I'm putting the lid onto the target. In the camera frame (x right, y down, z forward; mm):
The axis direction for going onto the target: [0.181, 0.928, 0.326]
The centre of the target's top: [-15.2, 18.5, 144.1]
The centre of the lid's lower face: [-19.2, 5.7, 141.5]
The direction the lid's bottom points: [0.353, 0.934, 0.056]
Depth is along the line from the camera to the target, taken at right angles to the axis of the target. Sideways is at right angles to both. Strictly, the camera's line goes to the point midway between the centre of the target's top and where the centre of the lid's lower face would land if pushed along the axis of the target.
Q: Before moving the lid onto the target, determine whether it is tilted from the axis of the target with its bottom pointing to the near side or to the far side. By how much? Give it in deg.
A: 17° to the near side

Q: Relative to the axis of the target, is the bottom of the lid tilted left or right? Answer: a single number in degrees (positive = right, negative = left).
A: +7

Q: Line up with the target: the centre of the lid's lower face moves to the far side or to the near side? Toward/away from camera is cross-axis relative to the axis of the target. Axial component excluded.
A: Near side

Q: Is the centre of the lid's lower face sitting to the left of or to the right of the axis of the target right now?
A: Left
